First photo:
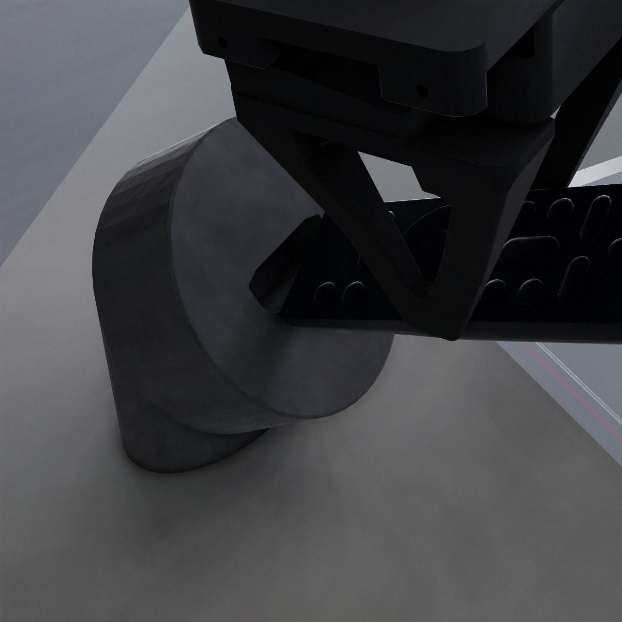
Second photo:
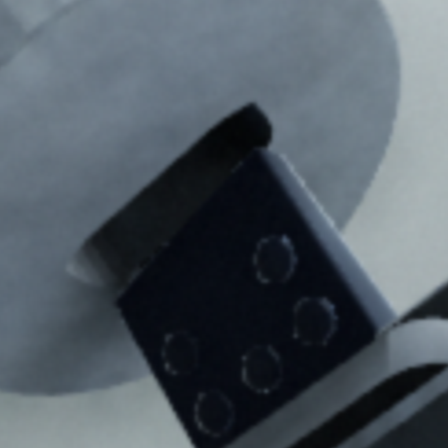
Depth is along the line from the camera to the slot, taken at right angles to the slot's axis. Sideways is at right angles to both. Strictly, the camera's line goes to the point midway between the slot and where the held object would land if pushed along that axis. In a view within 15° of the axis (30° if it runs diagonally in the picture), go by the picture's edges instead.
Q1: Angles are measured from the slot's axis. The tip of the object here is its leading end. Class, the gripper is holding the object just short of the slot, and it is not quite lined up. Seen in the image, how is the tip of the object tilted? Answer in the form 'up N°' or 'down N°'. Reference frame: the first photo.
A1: up 11.4°
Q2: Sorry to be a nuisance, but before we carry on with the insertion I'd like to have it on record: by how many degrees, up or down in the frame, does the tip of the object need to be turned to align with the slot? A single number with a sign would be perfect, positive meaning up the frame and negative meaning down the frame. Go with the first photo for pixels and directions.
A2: -11.4°
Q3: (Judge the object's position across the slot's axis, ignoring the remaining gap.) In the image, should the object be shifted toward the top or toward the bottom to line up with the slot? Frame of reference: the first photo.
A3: Toward the top
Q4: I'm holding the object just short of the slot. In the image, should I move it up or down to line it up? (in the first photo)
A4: up
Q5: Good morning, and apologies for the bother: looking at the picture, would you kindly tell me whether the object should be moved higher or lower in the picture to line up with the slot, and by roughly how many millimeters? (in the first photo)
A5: Higher, by 2.9 mm
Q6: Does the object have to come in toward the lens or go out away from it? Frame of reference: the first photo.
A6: in
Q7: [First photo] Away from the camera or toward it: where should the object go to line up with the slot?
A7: Toward it
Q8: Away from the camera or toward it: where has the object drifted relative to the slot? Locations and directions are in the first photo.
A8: Away from it
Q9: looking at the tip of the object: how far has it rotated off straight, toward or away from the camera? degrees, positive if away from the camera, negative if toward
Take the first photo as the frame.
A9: +2.9°
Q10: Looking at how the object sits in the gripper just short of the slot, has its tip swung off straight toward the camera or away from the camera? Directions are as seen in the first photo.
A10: Its tip has swung 2.9° away from the camera.
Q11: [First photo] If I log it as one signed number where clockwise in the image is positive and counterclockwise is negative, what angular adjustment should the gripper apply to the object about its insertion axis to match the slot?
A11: 23.3°
